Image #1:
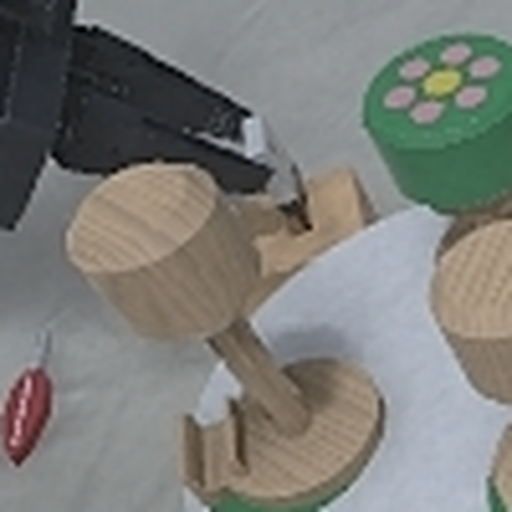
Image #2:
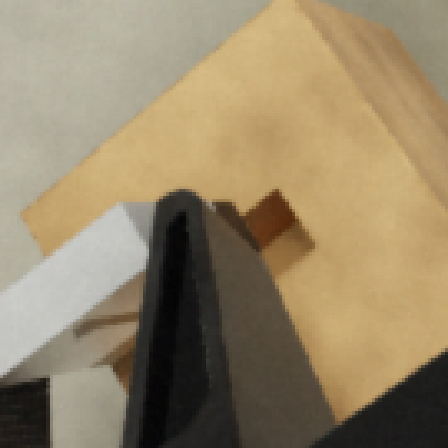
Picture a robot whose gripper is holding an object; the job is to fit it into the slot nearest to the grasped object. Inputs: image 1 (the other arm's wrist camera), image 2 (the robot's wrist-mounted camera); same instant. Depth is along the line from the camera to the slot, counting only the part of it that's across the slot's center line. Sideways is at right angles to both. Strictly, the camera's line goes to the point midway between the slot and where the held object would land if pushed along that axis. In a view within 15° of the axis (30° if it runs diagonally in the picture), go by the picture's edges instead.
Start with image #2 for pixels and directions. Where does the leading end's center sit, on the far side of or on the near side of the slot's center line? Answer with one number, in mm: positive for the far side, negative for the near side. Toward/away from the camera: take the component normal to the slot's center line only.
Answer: +3.6
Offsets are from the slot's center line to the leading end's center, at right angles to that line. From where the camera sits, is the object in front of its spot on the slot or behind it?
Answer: behind
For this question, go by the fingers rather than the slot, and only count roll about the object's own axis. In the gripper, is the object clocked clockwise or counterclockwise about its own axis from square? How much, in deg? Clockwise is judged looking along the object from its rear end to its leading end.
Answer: Counterclockwise, 0.5°
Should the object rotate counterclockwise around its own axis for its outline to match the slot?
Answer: Yes
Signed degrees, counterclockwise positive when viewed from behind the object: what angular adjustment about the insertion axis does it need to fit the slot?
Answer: +2.2
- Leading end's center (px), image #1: (295, 197)
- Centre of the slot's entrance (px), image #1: (297, 213)
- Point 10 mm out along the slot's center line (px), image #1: (287, 196)
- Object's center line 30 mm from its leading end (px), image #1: (259, 144)
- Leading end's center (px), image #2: (176, 281)
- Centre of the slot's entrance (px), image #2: (219, 279)
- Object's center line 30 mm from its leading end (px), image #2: (71, 294)
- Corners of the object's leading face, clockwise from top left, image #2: (88, 311), (235, 200), (267, 250), (118, 361)
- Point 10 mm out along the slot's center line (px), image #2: (187, 279)
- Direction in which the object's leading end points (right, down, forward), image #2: [0.37, 0.16, 0.91]
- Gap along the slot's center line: 5.9 mm
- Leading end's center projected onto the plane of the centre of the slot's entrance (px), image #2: (195, 281)
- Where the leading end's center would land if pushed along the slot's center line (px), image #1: (301, 207)
